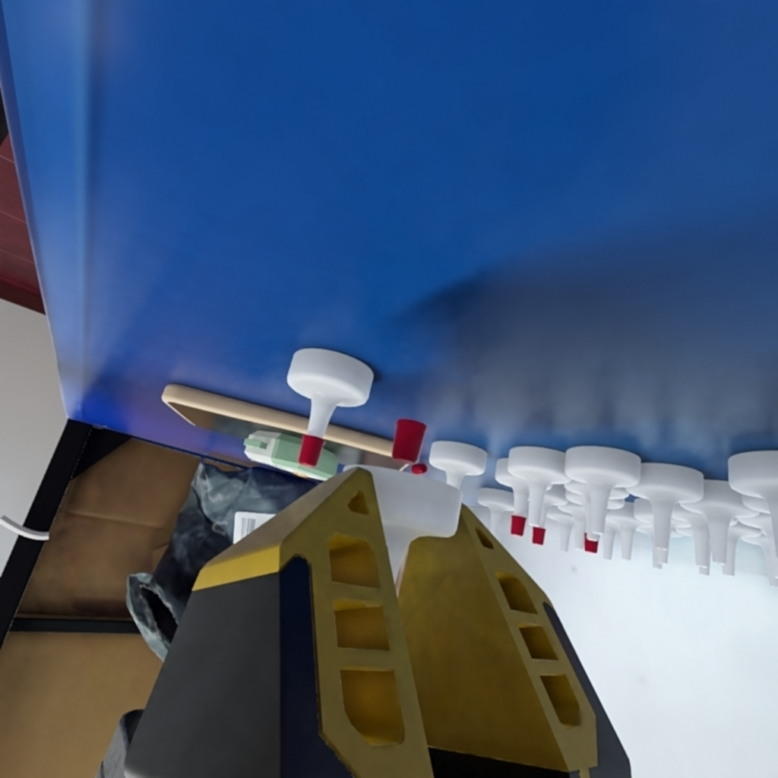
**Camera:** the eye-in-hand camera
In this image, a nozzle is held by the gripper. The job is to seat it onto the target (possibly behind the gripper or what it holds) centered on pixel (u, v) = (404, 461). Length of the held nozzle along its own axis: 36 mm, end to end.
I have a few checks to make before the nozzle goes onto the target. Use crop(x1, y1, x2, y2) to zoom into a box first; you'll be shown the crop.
crop(320, 400, 490, 570)
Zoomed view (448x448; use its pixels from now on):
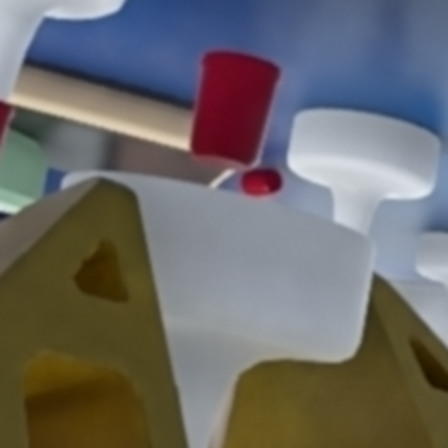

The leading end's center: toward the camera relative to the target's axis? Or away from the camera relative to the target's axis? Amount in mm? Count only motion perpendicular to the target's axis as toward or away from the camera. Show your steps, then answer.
Leading end at [218, 213], target at [221, 163]
Gap along the axis ≈ 4.4 mm
Pushed straight on, it lands at [226, 170]
Its miss has a component of 6.2 px away from the camera
Scale that way ≈ 1.75 px/mm
Offset = 6.2 / 1.75 = 3.5 mm
So: Away, 3.5 mm
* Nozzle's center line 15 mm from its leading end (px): [186, 365]
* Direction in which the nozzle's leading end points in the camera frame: [0.22, -0.92, 0.32]
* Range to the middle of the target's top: 12.3 cm
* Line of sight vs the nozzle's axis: 82°
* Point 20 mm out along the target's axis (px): [180, 369]
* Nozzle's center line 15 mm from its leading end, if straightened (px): [187, 365]
